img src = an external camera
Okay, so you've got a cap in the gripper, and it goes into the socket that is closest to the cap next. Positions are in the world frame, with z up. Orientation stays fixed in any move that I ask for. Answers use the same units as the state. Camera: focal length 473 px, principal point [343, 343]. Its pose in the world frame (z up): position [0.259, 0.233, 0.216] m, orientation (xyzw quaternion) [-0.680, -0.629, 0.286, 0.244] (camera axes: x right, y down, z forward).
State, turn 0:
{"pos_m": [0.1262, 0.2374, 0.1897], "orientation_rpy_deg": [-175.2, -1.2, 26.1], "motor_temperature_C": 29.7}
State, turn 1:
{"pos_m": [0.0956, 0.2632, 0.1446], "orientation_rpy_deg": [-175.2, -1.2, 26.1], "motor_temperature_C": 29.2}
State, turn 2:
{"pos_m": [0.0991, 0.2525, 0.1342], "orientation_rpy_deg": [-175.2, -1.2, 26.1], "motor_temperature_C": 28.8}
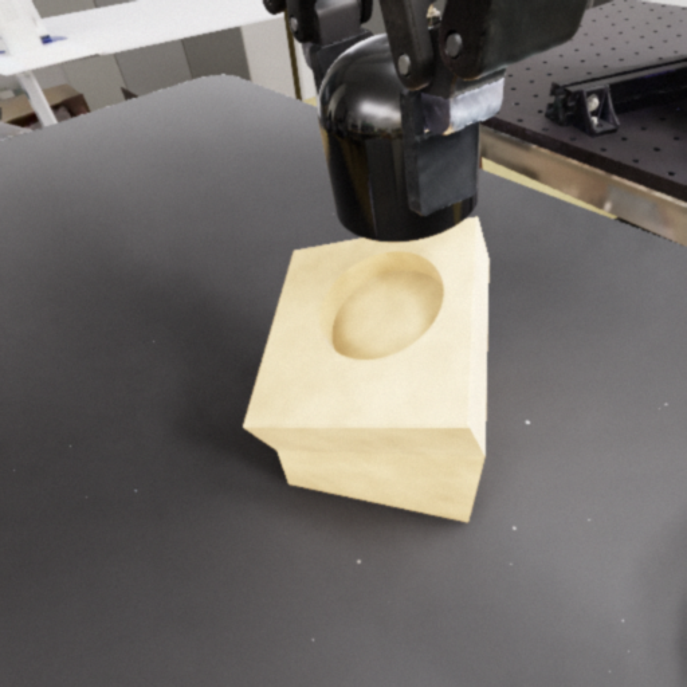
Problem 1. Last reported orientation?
[-175.2, -1.2, 26.1]
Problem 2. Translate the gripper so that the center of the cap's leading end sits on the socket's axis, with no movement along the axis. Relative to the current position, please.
[0.0164, -0.0229, -0.0107]
